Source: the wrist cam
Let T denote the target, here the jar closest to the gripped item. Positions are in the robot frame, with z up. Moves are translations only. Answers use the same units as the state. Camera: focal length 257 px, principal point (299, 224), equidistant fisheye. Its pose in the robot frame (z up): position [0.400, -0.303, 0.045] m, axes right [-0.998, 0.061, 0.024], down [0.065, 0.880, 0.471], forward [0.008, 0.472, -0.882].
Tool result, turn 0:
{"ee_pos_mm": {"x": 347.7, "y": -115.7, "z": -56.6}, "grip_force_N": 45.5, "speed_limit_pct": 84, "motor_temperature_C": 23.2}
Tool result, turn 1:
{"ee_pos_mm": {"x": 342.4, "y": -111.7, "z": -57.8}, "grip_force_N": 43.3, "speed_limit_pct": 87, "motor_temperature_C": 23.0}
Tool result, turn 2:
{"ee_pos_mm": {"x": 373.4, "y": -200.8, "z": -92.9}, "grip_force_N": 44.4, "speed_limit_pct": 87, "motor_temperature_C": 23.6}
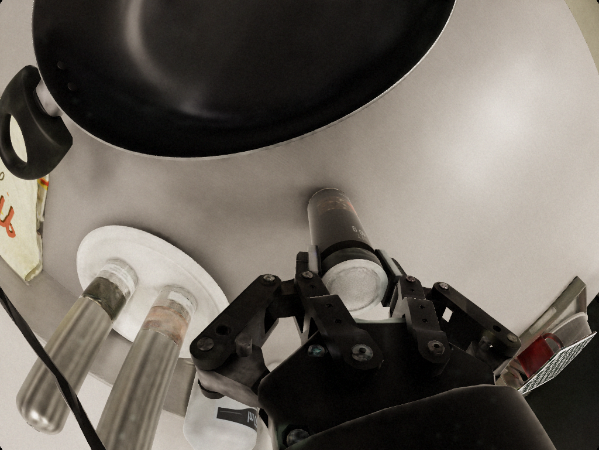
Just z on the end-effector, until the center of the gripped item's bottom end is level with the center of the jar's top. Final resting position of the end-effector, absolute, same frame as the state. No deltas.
{"x": 373.4, "y": -200.8, "z": -102.3}
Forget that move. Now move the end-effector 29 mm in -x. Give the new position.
{"x": 344.4, "y": -200.8, "z": -92.9}
